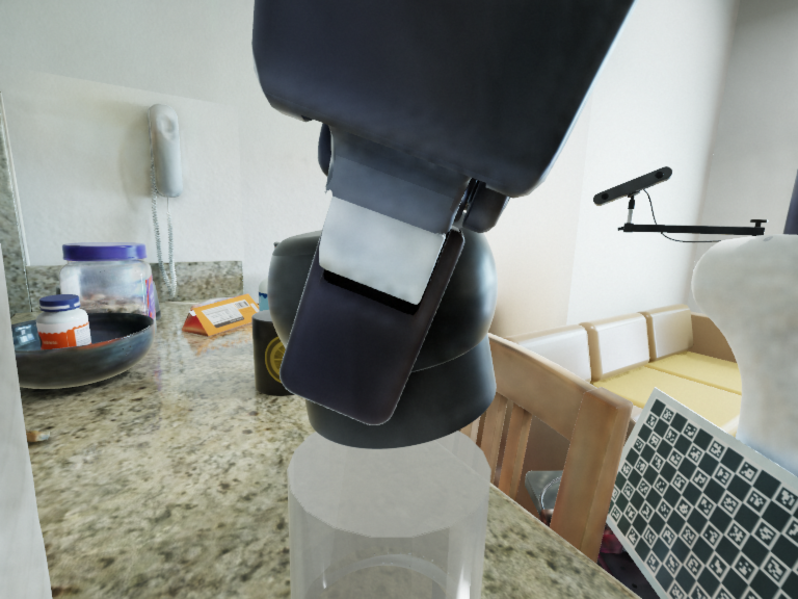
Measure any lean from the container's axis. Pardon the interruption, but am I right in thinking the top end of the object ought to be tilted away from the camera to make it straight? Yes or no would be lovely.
Yes

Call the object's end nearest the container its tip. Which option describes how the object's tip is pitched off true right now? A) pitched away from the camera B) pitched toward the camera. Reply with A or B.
A

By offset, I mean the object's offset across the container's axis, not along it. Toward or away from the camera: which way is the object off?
Away from the camera

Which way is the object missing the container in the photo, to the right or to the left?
It's missing it to the right.

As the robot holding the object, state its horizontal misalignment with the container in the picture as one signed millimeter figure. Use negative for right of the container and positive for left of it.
-2.1 mm

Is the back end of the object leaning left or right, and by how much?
Left, 10°

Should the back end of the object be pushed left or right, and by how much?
Right, 10°

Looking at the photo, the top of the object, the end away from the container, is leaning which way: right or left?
left
